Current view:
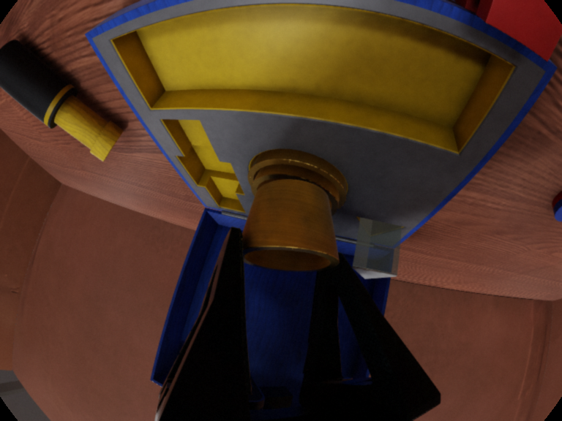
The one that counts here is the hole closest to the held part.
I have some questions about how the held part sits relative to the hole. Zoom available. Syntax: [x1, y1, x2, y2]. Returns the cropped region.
[190, 70, 410, 290]
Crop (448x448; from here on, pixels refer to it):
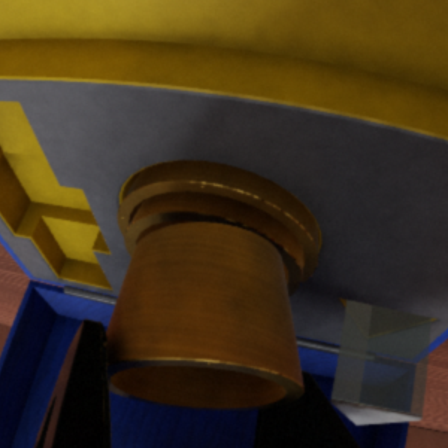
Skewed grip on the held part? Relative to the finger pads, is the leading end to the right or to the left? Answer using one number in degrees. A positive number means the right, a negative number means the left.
0
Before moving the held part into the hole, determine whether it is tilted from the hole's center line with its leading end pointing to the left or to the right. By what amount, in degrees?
left, 10 deg
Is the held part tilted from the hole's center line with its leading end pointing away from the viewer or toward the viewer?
away
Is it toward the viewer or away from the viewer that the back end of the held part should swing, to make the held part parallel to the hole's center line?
away
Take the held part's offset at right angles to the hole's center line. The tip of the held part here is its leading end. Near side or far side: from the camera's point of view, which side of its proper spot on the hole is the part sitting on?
Near side
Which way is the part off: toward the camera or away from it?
Toward the camera, 20.0 mm.
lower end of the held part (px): (207, 262)
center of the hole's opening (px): (211, 265)
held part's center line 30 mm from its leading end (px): (197, 390)
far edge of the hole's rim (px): (202, 294)
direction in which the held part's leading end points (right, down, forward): [0.09, -0.90, 0.43]
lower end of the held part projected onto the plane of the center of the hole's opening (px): (217, 228)
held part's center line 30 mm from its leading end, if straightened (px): (172, 386)
